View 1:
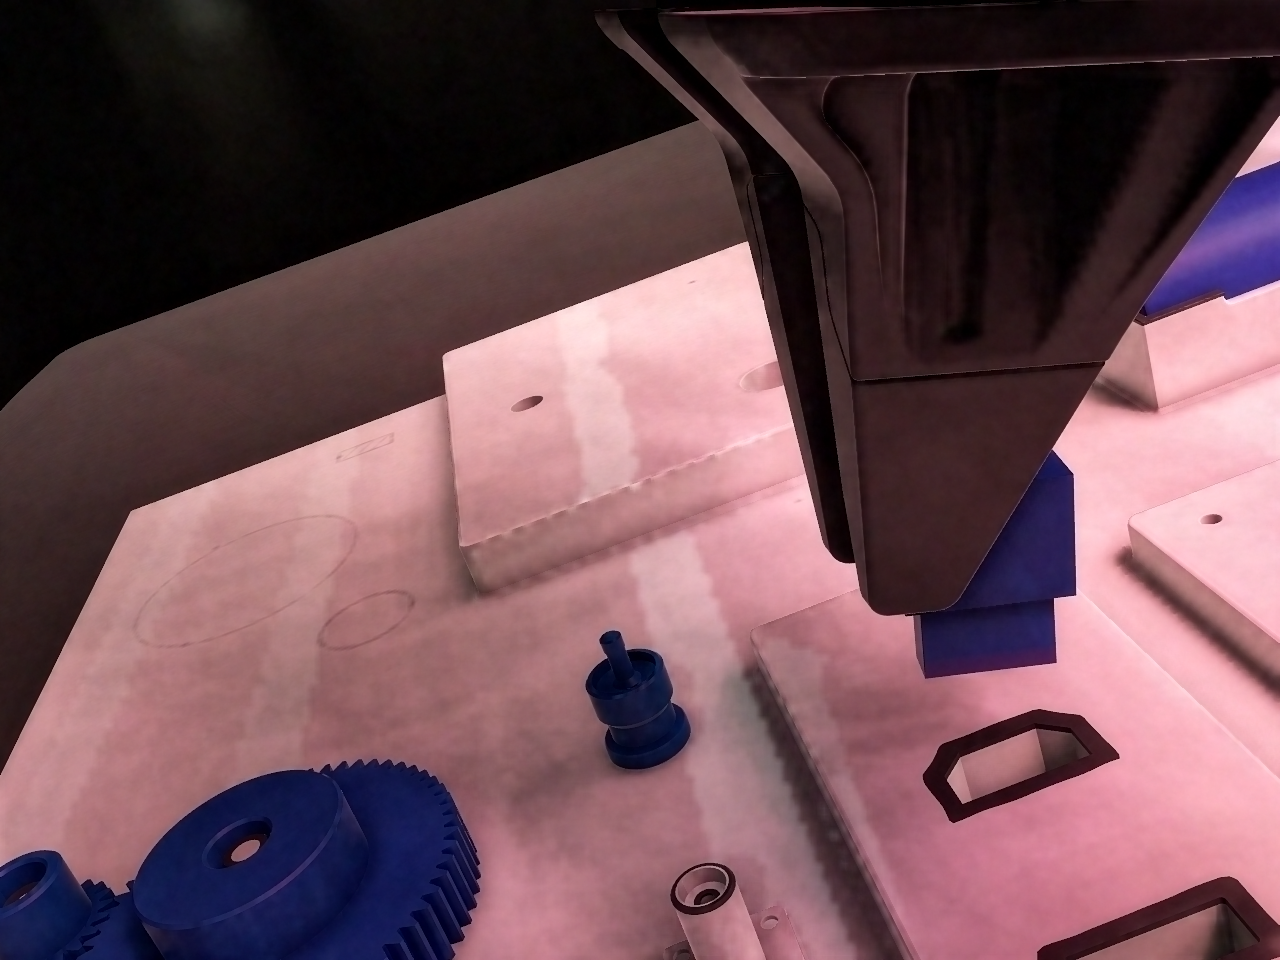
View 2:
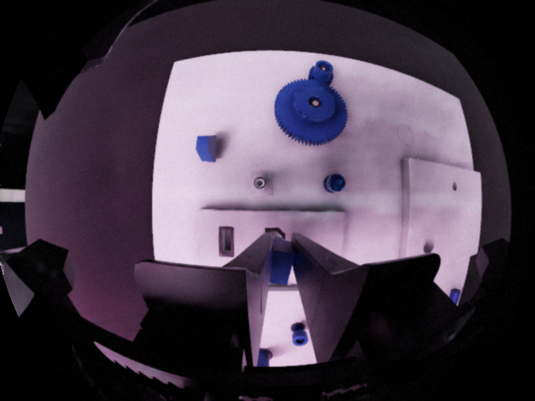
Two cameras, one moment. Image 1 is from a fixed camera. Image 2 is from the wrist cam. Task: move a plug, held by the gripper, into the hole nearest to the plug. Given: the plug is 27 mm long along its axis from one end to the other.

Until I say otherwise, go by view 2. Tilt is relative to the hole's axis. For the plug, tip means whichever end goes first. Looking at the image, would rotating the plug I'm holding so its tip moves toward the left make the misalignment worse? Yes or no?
Yes
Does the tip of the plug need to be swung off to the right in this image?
Yes.
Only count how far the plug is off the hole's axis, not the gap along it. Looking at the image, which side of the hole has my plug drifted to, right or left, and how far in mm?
Right, 1.6 mm
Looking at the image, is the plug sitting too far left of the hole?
No
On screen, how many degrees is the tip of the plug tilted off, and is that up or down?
11°, up
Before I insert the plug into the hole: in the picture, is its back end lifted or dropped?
Dropped
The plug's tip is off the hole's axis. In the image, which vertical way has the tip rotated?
Up
